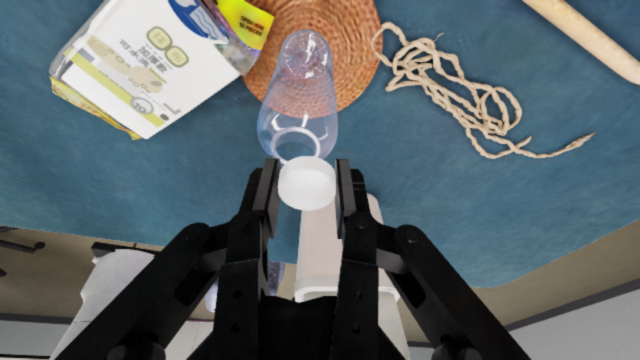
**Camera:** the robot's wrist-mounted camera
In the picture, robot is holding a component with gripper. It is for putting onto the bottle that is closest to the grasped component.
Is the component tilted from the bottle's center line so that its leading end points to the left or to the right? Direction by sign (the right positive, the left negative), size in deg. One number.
0
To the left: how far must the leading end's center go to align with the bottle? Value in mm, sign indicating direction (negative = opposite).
8.3
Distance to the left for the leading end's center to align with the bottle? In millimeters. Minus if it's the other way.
8.3
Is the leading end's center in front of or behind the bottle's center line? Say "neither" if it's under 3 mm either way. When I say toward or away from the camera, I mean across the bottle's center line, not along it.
neither
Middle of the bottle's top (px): (295, 148)
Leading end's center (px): (307, 178)
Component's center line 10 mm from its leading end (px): (307, 191)
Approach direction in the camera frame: [0.00, -0.71, 0.70]
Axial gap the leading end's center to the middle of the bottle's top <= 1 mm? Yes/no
No
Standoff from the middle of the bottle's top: 22.7 mm
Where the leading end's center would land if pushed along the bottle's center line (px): (309, 152)
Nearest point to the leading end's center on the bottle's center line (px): (292, 174)
